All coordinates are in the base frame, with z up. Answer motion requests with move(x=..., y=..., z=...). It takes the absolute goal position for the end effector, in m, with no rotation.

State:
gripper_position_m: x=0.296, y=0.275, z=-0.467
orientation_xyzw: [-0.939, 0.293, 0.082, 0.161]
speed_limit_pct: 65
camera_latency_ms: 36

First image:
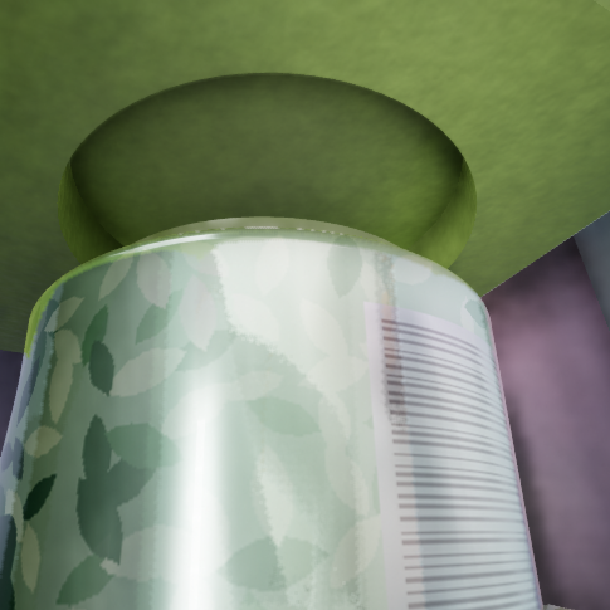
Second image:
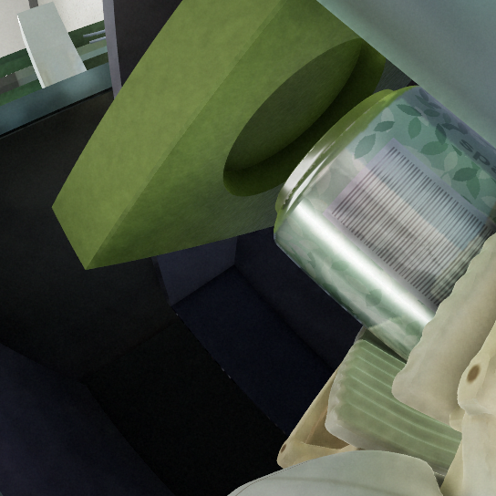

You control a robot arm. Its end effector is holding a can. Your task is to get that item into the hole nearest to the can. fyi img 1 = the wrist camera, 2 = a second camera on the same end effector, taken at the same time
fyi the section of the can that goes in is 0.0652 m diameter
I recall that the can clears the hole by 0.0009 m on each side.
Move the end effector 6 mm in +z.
move(x=0.296, y=0.275, z=-0.461)

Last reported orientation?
[-0.939, 0.293, 0.082, 0.161]
